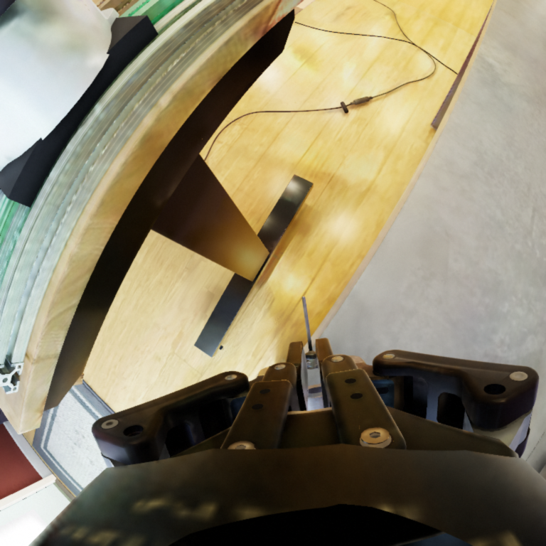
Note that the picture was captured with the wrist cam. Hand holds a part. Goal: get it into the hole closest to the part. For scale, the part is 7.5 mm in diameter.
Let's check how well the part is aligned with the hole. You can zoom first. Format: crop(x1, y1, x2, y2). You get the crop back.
crop(280, 300, 400, 420)
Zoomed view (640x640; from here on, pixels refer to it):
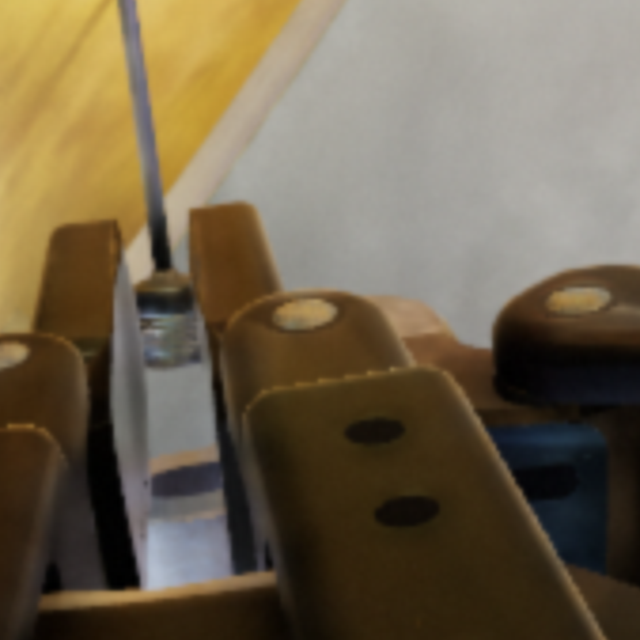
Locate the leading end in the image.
(175, 360)
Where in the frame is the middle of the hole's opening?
(192, 479)
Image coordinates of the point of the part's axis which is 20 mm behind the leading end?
(149, 165)
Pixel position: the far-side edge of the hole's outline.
(190, 464)
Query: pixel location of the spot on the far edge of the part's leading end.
(173, 351)
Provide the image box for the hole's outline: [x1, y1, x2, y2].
[136, 462, 249, 497]
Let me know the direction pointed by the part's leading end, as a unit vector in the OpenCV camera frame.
[0.14, 0.98, -0.11]
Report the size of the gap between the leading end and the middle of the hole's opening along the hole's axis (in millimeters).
11.1
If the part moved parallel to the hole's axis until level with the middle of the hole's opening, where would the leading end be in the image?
(191, 465)
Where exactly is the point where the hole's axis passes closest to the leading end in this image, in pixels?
(176, 371)
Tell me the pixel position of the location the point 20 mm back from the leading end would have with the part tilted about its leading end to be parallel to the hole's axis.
(143, 165)
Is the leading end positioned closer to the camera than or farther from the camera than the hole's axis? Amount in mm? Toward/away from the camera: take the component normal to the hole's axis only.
5.4 mm farther
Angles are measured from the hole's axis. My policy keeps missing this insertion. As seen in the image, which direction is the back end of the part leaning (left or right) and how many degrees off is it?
Right, 1.6 degrees
